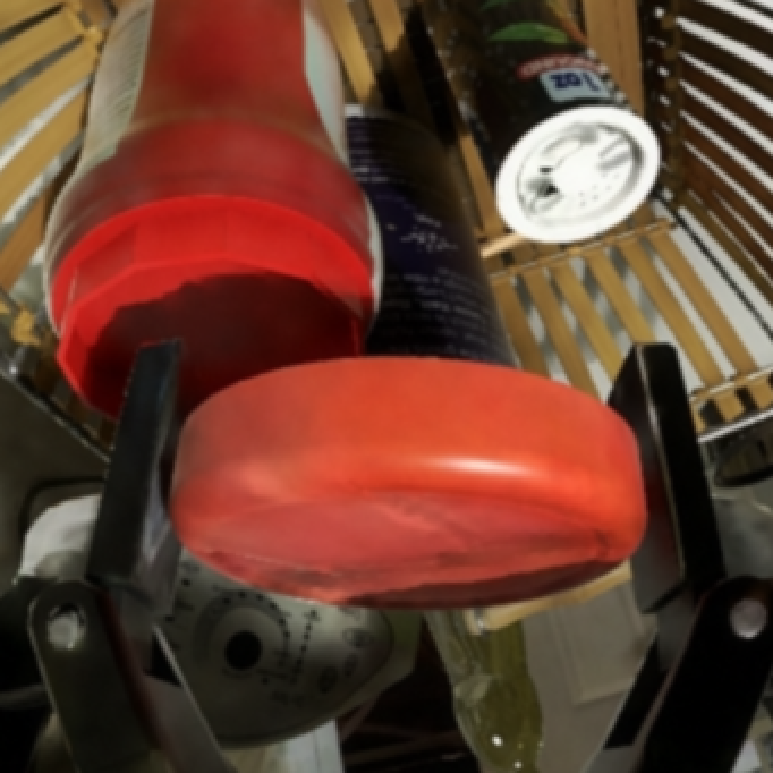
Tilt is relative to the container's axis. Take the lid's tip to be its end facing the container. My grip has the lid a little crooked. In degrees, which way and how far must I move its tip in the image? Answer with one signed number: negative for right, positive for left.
10.9°

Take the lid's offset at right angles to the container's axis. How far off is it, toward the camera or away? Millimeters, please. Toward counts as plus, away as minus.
+15.9 mm

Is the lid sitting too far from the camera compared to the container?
No

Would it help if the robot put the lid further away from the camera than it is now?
Yes

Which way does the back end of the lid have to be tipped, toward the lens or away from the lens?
Toward the lens

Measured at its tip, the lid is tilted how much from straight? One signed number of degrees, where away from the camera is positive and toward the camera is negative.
-4.9°

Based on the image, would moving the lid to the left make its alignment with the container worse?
No

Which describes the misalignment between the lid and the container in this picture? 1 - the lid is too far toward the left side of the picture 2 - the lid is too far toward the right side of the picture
2

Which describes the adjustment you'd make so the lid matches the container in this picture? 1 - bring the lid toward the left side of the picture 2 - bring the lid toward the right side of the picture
1
